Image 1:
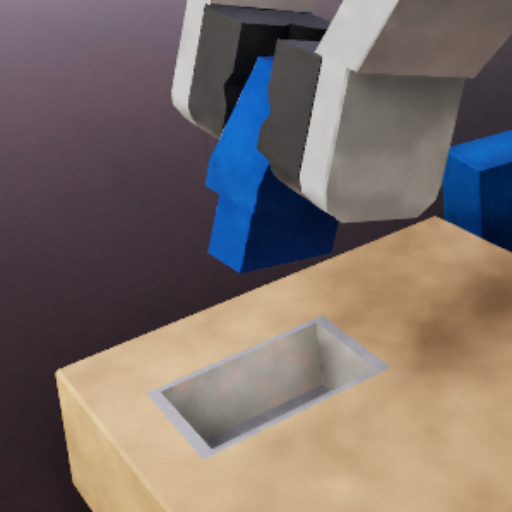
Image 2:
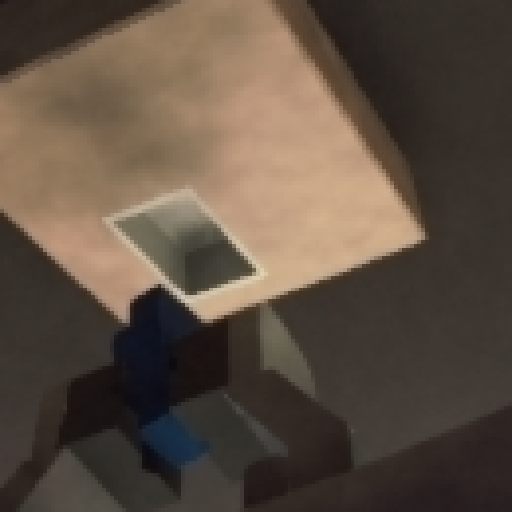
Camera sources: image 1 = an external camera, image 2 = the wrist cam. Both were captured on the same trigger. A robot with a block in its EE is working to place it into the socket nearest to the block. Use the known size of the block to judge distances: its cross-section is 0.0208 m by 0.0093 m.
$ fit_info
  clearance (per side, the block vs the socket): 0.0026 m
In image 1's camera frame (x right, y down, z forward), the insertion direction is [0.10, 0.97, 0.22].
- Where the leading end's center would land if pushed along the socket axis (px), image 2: x=176, y=241
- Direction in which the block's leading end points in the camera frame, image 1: [-0.19, 0.97, 0.14]
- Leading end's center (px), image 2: x=182, y=324

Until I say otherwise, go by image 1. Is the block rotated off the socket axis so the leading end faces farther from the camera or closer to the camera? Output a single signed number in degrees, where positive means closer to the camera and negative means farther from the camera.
4

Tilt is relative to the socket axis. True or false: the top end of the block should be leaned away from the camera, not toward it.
False
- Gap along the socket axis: 0.0174 m
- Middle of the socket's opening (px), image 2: x=188, y=248
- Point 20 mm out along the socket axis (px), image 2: x=195, y=344

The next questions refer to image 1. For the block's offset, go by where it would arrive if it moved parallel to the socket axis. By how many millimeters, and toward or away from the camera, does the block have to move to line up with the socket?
1.9 mm toward the camera.
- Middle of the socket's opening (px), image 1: x=269, y=380

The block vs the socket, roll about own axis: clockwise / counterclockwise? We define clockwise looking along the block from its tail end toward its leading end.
Counterclockwise

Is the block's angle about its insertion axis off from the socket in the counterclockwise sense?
Yes.
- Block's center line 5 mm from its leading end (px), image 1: x=279, y=217

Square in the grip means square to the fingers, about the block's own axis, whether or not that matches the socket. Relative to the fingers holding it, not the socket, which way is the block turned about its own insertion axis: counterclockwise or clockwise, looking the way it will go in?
Counterclockwise

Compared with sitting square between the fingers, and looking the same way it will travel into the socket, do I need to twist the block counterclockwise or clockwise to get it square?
clockwise
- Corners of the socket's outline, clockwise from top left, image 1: x=158, y=392, x=316, y=322, x=379, y=367, x=211, y=449
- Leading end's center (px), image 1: x=271, y=252

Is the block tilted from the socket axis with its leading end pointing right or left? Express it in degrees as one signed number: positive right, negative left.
-17
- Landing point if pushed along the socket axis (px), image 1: x=283, y=370
